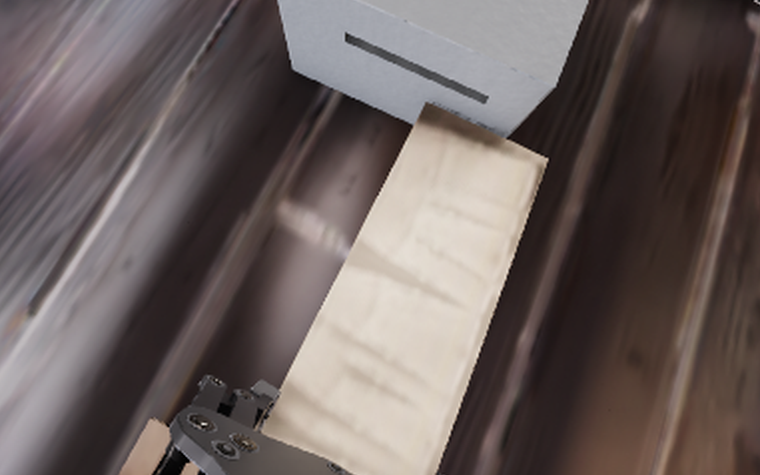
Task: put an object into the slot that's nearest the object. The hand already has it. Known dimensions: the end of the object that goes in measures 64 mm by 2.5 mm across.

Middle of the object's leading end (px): [486, 131]
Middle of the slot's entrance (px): [415, 68]
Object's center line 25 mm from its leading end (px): [467, 173]
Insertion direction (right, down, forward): [0.42, -0.87, 0.26]
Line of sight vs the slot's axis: 59°
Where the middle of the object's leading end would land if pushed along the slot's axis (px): [487, 127]
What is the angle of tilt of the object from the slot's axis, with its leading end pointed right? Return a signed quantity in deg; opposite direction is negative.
1
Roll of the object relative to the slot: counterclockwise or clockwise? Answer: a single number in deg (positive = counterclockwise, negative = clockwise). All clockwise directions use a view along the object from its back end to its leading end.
0
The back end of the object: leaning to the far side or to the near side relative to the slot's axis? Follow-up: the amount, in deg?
6° to the near side
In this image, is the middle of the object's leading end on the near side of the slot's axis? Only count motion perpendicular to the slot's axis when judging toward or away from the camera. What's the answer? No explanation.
No
